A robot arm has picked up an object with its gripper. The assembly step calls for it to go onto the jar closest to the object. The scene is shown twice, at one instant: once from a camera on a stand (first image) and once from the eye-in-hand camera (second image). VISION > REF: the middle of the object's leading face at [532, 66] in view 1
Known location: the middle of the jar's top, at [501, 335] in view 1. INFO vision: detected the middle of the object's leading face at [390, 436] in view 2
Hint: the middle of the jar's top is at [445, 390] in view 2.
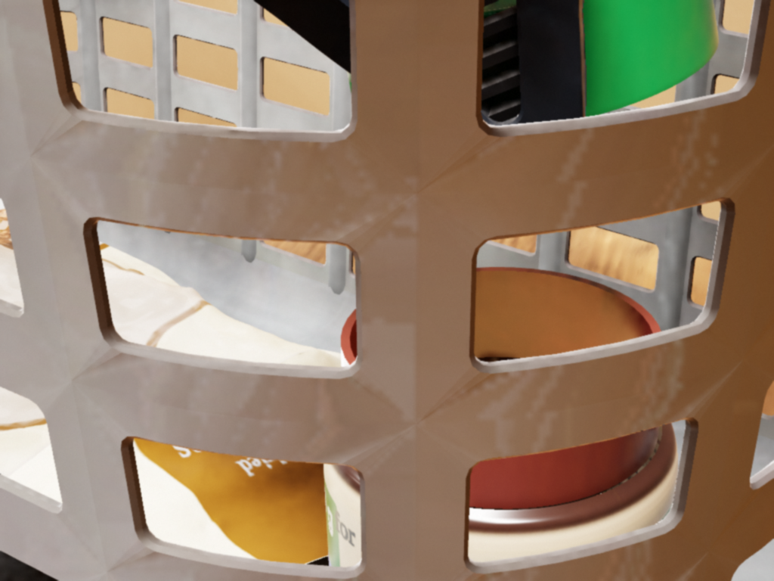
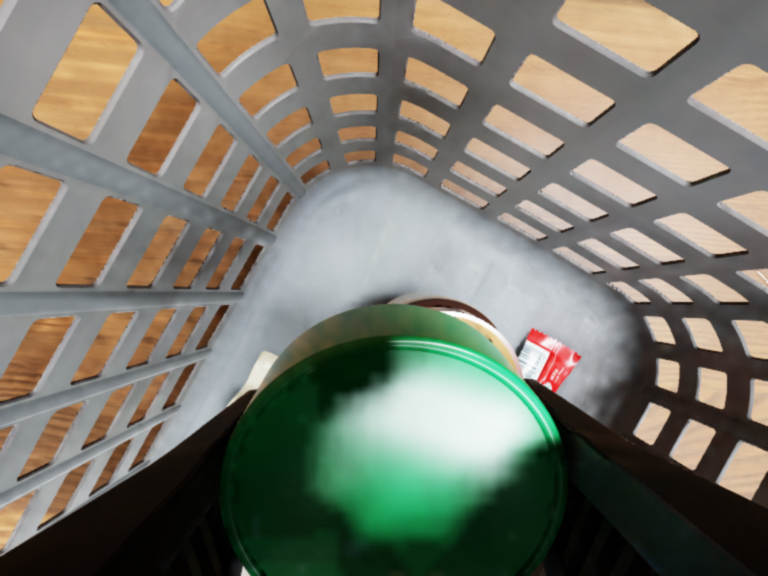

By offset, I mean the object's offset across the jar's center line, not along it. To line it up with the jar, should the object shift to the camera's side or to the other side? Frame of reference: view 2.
the other side
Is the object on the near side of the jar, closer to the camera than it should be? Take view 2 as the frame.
Yes
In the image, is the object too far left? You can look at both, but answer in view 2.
Yes
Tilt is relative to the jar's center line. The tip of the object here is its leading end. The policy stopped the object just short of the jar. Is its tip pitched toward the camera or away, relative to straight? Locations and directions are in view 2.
Its tip is pitched toward the camera.
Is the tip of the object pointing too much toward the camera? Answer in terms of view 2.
Yes
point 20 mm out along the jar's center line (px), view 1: [502, 235]
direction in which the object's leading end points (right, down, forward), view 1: [0.20, 0.89, 0.41]
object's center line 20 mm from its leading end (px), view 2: [396, 501]
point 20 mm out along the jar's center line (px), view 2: [457, 410]
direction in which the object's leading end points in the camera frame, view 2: [-0.03, -0.21, 0.98]
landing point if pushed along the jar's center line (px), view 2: [386, 382]
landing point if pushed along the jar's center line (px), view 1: [528, 285]
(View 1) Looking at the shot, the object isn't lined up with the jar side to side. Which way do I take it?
Left
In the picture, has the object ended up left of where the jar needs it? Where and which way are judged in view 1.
No
